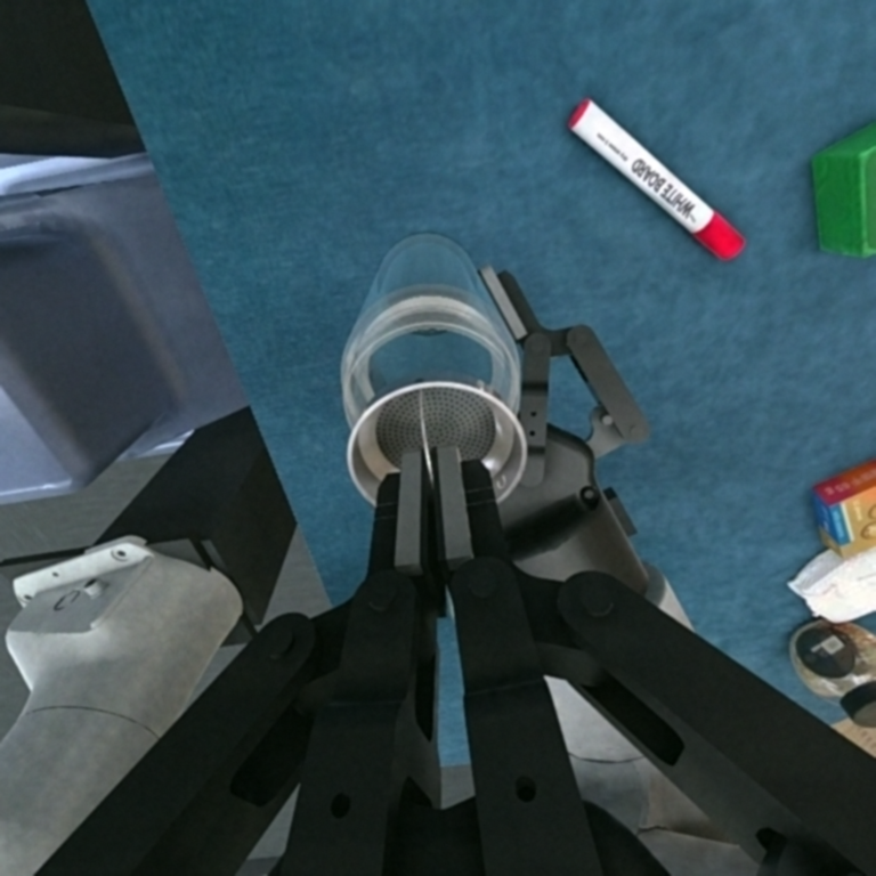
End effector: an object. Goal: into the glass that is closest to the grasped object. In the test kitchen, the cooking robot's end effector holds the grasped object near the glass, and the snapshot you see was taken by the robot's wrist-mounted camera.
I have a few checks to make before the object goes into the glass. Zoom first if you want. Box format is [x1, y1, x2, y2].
[310, 300, 580, 570]
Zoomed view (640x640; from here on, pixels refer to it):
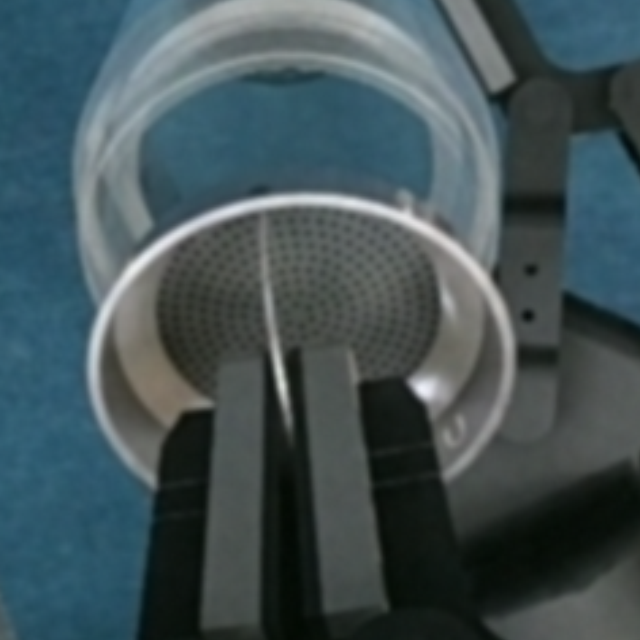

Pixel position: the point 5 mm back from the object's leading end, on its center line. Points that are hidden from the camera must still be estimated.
(300, 337)

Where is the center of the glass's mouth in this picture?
(289, 253)

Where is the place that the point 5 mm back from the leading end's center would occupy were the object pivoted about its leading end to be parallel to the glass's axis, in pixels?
(300, 334)

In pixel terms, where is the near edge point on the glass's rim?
(279, 68)

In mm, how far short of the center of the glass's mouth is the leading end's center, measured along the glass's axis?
19 mm

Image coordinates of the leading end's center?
(299, 314)

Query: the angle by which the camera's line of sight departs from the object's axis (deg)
35°

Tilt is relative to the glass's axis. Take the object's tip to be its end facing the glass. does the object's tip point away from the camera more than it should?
no

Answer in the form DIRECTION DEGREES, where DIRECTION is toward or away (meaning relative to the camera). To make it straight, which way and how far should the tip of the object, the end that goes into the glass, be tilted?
away 4

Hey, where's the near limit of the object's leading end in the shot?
(291, 170)

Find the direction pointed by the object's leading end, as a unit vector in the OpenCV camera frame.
[-0.04, -0.58, 0.82]

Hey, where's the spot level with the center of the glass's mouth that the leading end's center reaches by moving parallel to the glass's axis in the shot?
(295, 249)
